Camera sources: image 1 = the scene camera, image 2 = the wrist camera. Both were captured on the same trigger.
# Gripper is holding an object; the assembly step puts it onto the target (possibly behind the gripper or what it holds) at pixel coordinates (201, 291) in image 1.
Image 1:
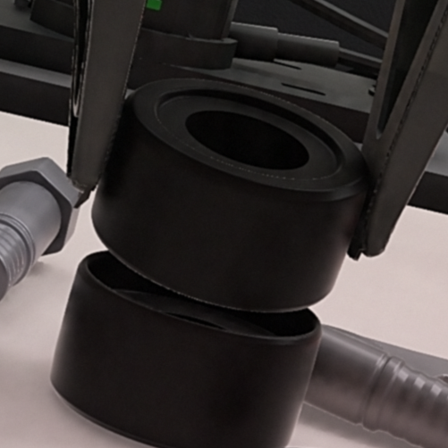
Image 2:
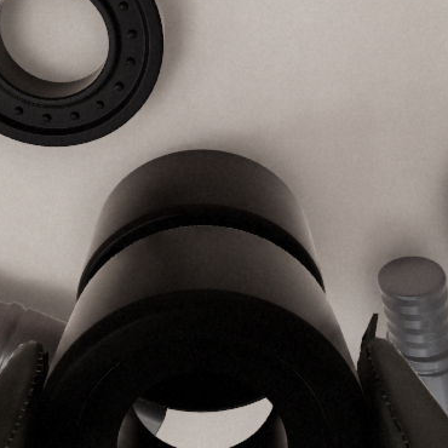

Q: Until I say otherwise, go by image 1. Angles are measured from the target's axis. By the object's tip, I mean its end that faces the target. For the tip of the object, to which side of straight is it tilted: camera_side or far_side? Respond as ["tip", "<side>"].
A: ["tip", "far_side"]
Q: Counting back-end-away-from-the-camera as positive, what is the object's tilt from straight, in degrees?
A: -11 degrees
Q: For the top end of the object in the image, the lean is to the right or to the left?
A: right
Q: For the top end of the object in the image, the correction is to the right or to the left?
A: left
